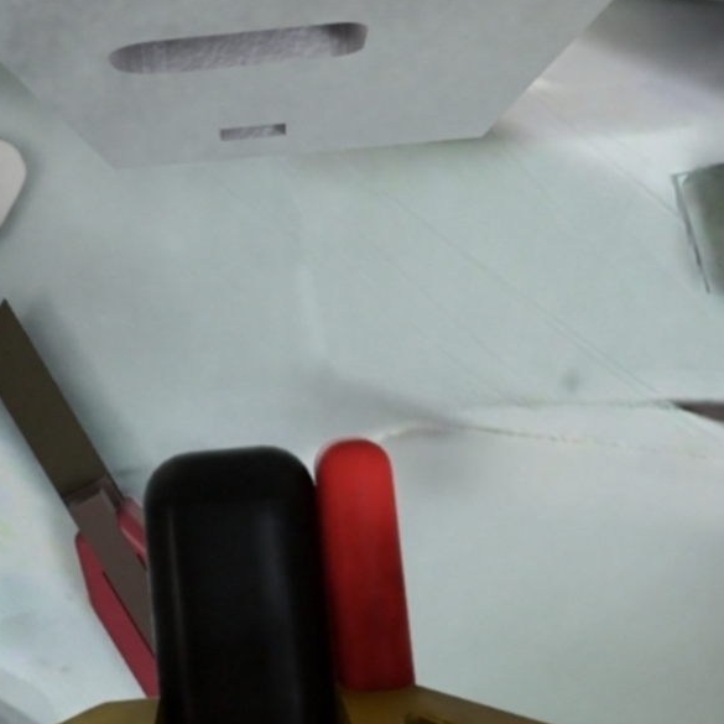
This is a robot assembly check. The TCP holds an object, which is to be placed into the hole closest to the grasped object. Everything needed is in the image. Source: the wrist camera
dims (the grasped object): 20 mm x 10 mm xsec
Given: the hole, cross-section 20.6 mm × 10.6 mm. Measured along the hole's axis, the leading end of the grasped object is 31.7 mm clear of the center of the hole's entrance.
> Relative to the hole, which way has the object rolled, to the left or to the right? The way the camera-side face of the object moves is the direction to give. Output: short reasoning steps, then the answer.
Across its leading end, its midline runs from (150, 455) to (382, 434)
Matched to the hole, that would run from (150, 454) to (382, 434)
So it's rolled about 2° to the right
Answer: right
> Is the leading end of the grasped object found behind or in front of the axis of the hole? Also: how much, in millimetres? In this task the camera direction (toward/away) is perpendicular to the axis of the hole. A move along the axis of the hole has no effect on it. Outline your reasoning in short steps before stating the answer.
Leading end at (265, 444), hole at (236, 50)
Gap along the axis ≈ 31.7 mm
Pushed straight in, it lands at (235, 60)
Its miss has a component of 9.6 px away from the viewer
Scale that way ≈ 3.06 px/mm
Offset = 9.6 / 3.06 = 3.1 mm
Answer: behind, 3.1 mm
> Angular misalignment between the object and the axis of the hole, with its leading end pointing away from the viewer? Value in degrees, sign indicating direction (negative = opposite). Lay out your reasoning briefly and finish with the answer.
If it were straight, the object would be seen about 95° from end-on
It's seen about 93° from end-on
Its tail end leans 95 - 93 = 2° toward the viewer, so its leading end points away from the viewer
Answer: +2
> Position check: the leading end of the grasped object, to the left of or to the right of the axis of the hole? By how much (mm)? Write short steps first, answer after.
Leading end at (265, 444), hole at (236, 50)
Gap along the axis ≈ 31.7 mm
Pushed straight in, it lands at (235, 60)
Its miss has a component of 2.6 px to the left
Scale that way ≈ 12.26 px/mm
Offset = 2.6 / 12.26 = 0.2 mm
Answer: left, 0.2 mm
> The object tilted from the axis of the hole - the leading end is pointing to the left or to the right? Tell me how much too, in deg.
left, 1°
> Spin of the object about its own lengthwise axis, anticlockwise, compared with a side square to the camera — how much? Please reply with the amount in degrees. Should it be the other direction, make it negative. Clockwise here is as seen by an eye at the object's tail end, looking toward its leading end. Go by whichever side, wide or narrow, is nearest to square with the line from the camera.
0
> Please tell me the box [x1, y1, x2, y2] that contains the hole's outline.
[107, 22, 367, 74]
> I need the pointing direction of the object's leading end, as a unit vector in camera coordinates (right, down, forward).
[-0.09, -0.99, 0.12]
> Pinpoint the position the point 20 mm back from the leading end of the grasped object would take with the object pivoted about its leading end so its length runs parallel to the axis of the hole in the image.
(285, 697)
